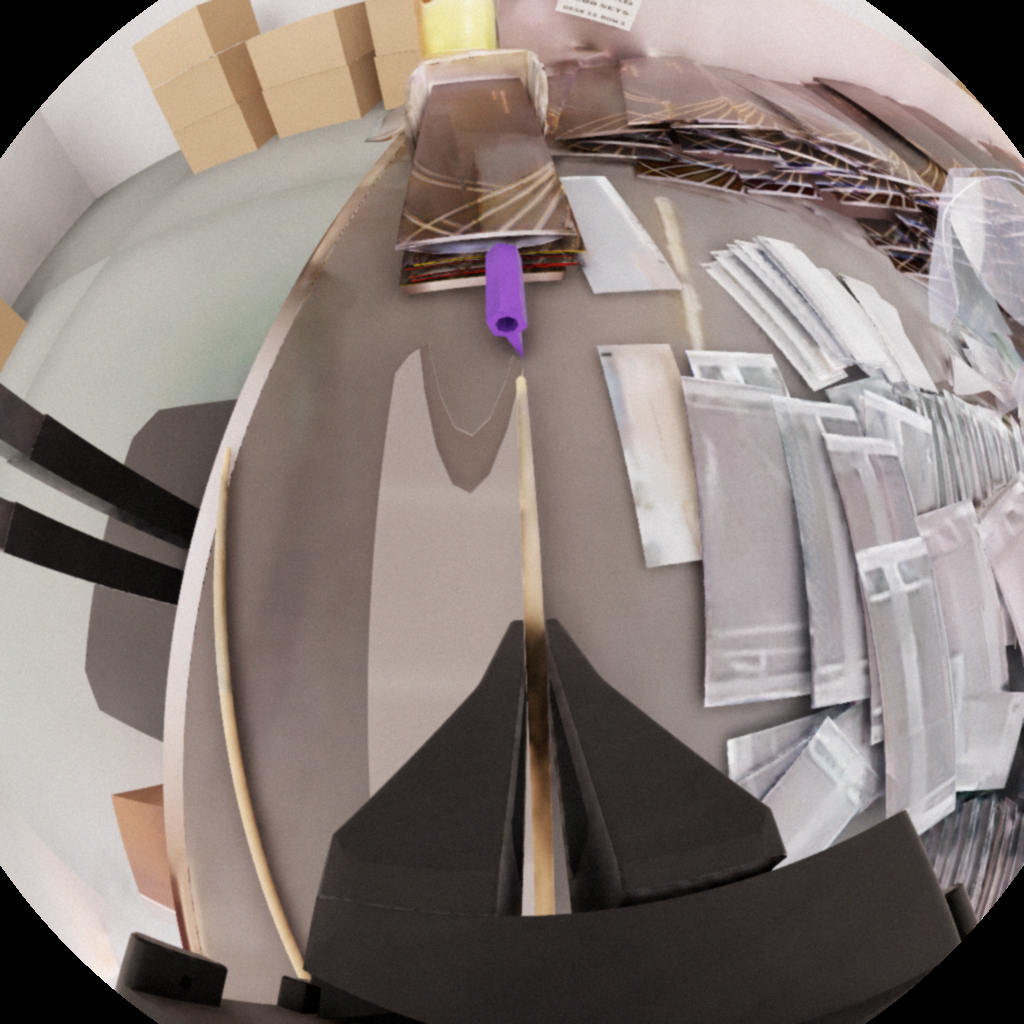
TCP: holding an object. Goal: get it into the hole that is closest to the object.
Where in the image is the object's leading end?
(520, 377)
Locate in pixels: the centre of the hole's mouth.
(507, 324)
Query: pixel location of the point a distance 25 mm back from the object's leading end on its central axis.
(524, 437)
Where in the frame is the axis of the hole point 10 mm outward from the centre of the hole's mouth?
(507, 344)
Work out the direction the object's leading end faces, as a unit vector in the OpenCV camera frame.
[-0.03, -0.91, 0.41]
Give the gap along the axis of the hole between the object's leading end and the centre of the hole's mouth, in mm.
25
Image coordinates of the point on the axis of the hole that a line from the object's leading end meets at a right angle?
(509, 375)
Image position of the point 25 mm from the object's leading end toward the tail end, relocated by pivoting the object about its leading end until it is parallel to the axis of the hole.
(524, 440)
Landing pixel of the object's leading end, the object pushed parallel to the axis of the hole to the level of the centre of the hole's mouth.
(517, 326)
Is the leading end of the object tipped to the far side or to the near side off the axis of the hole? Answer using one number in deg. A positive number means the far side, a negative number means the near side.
+5
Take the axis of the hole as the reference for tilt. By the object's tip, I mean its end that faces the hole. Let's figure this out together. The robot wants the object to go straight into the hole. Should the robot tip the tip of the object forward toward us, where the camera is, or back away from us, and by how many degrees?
Forward toward us, 5 degrees.
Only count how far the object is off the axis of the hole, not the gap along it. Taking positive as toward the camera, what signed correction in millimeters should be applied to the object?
+2 mm
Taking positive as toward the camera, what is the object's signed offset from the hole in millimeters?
-2 mm
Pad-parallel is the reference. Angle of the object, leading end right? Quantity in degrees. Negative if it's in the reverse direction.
0
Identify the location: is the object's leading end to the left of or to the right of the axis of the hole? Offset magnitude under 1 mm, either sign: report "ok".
right
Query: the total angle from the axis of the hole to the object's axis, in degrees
5
